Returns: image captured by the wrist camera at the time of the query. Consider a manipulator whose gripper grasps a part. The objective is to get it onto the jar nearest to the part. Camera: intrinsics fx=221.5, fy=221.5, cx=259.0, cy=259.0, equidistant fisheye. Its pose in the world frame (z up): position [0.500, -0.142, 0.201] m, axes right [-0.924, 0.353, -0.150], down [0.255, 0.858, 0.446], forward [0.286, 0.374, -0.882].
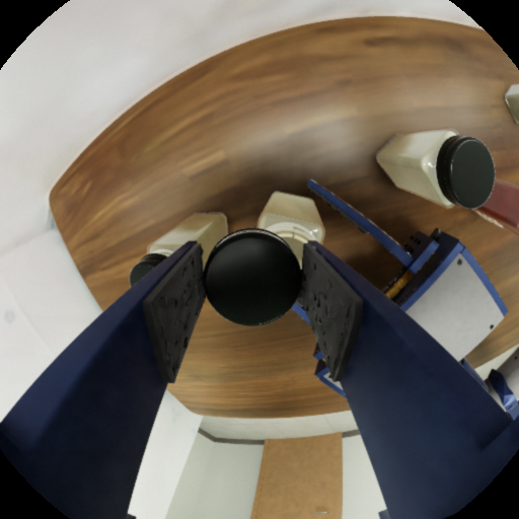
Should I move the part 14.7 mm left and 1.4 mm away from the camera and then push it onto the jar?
Not yet. That move goes the wrong way. Tilt the part's tail end 9 degrees left and 15 degrees away from the camera, pivoting on its leading end. Move the part 14.7 mm right and 1.4 mm away from the camera. Then slide it straight on.
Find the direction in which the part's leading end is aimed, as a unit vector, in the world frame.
[0.26, 0.15, -0.95]
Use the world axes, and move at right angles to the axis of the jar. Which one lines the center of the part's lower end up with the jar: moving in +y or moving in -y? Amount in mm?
8.7 mm +y
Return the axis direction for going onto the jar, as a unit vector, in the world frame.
[0.00, 0.00, -1.00]
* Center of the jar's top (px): [285, 265]
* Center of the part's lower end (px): [252, 274]
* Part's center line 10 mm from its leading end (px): [252, 281]
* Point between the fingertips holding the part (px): [252, 271]
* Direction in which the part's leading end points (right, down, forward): [-0.05, -0.23, 0.97]
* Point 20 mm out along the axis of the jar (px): [283, 287]
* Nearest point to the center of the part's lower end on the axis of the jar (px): [283, 283]
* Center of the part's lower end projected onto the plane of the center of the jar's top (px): [258, 257]
